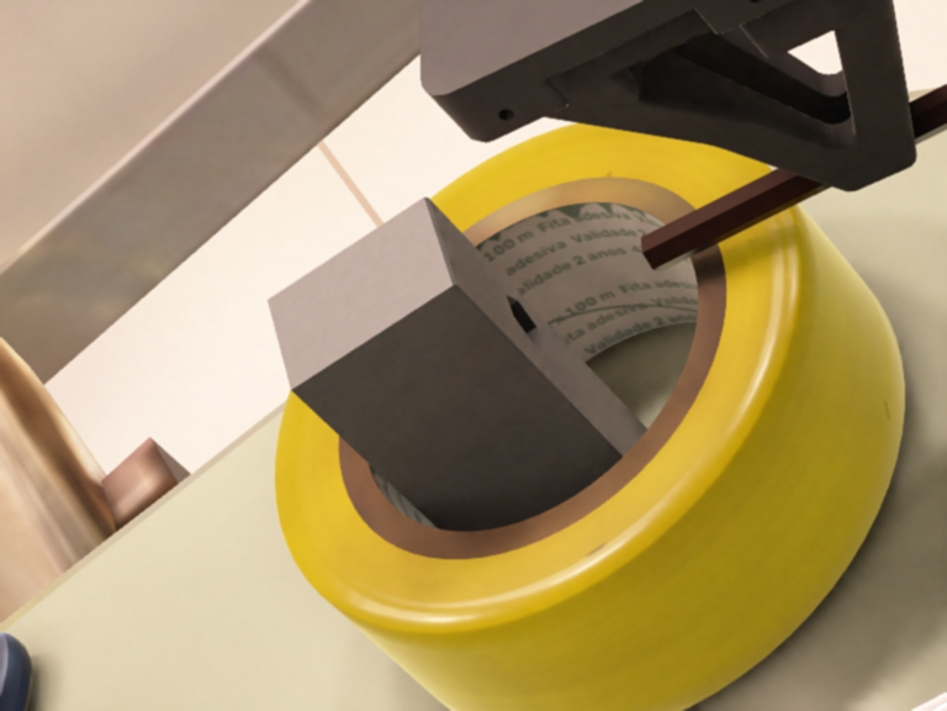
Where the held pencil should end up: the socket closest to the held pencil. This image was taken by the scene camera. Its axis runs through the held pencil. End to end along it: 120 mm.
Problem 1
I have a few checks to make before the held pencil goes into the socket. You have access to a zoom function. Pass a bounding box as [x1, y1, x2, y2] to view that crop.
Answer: [440, 120, 800, 480]
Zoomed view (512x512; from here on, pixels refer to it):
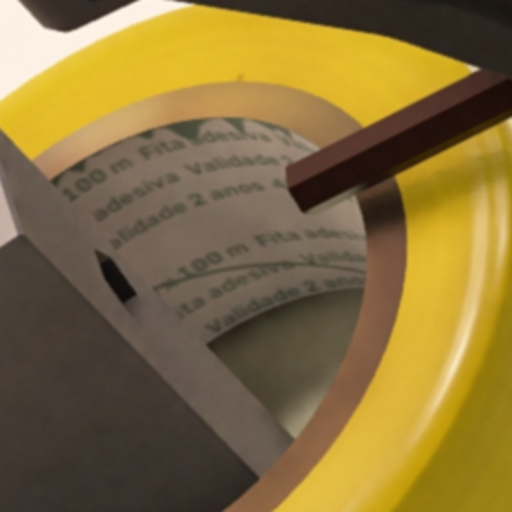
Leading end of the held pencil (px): (299, 191)
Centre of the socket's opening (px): (120, 286)
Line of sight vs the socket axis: 77°
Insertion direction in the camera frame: [-0.82, 0.52, 0.24]
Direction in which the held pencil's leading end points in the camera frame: [-0.80, 0.40, 0.45]
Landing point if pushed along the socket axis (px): (133, 297)

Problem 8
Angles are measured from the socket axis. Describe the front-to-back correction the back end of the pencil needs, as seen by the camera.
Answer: Leaning away from the camera

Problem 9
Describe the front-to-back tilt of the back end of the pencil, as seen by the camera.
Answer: Leaning toward the camera

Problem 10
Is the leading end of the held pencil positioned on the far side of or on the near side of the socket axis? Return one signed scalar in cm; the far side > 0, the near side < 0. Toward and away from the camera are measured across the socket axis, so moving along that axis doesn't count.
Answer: 0.28

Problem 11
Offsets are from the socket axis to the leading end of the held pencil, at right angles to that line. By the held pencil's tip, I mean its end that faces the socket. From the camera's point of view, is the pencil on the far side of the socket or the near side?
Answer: The far side

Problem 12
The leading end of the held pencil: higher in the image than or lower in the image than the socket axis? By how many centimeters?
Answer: Lower, 0.21 cm

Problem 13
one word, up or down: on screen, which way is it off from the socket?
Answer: down

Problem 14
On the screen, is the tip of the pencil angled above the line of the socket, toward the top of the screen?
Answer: Yes

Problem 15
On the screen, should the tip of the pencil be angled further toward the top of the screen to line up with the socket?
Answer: No
